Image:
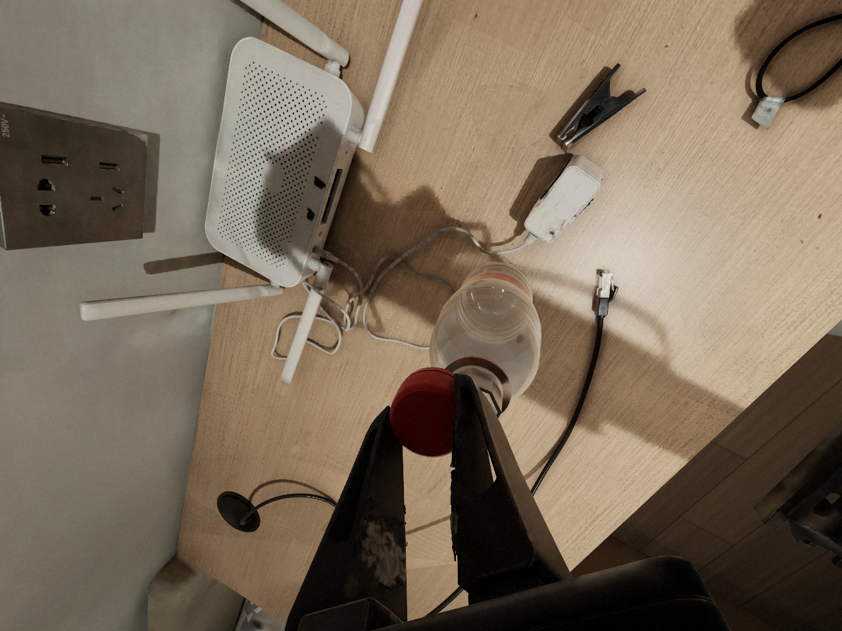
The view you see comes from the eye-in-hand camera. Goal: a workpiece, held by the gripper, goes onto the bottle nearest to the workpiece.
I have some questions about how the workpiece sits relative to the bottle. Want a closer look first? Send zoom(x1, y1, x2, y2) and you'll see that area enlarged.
zoom(340, 300, 560, 520)
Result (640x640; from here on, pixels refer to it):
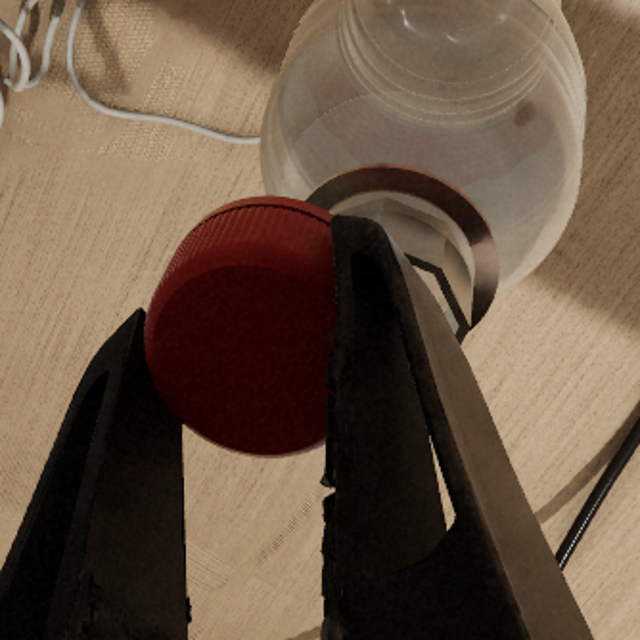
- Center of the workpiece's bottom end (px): (276, 297)
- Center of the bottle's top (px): (377, 319)
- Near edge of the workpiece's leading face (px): (304, 200)
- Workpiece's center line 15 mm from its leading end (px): (256, 353)
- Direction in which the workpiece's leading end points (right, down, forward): [0.21, -0.22, 0.95]
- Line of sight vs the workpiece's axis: 29 degrees
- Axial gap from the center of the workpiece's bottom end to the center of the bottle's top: 4 mm
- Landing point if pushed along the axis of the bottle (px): (282, 280)
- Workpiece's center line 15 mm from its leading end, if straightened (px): (249, 362)
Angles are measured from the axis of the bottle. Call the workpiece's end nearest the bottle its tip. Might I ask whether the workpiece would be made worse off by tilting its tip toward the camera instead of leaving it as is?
No
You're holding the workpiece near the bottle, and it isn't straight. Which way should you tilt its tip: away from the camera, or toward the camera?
toward
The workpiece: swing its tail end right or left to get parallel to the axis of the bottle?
Left
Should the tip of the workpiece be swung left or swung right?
It should be swung right.
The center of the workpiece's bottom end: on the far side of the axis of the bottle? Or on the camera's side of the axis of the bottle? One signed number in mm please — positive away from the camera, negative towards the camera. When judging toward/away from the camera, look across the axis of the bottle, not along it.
-1
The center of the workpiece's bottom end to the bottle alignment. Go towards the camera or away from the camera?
Away
